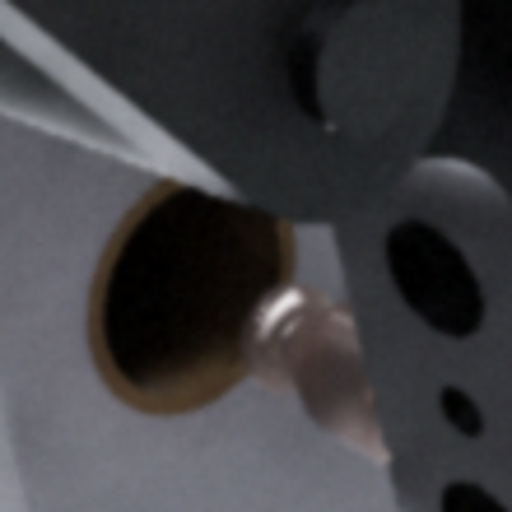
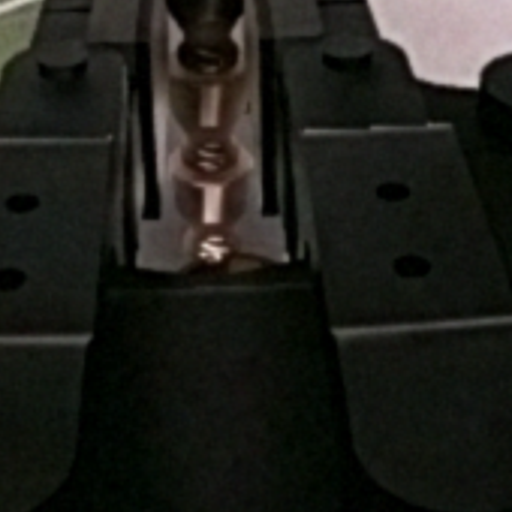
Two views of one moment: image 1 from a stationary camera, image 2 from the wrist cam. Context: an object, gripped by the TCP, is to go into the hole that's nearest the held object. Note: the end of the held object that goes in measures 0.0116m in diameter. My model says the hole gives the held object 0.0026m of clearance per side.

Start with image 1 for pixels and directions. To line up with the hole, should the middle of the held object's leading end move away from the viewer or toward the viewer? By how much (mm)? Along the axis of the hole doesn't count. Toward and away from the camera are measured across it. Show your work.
Image 1: leading end at (278, 333), hole at (196, 290)
Image 2: leading end at (213, 248), hole at (232, 291)
Let g be the gap along the axis, d the offset away from image 1's camera, and s the offset downward in image 1
s ≈ 0.4 mm
In image 1 it looks 6.9 mm out along the axis: 0.7 g + 0.71 d = 6.9
In image 2 it looks -2.5 mm across the axis (right is positive): -0.67 d + 0.74 s = -2.5
Solving: g = 5.6 mm, d = 4.2 mm
=> 4.2 mm toward
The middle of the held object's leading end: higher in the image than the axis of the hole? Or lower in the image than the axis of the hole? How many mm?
0.4 mm lower
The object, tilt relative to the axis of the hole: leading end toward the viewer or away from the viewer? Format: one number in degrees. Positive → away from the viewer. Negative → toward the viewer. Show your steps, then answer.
Leading end at (278, 333)
10 mm back along its center line: (370, 370)
If it were straight, that would be at (372, 376)
The difference has a component of 4.5 px toward the viewer
At about 8.98 px/mm, that's 4.5 / 8.98 = 0.5 mm
Its tail end leans asin(0.5 / 10) = 3° that way, so its leading end points away from the viewer
=> 3
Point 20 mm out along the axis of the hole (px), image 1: (385, 374)
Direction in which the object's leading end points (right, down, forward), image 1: [-0.75, -0.23, 0.62]
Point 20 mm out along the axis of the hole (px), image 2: (227, 176)
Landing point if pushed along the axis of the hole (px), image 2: (215, 278)
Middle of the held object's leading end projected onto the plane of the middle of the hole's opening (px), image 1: (230, 311)
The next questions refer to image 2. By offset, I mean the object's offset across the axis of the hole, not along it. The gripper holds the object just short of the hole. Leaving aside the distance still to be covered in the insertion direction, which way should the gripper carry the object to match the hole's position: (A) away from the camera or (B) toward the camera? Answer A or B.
B
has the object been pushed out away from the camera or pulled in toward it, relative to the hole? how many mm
pushed out away from the camera, 3.4 mm
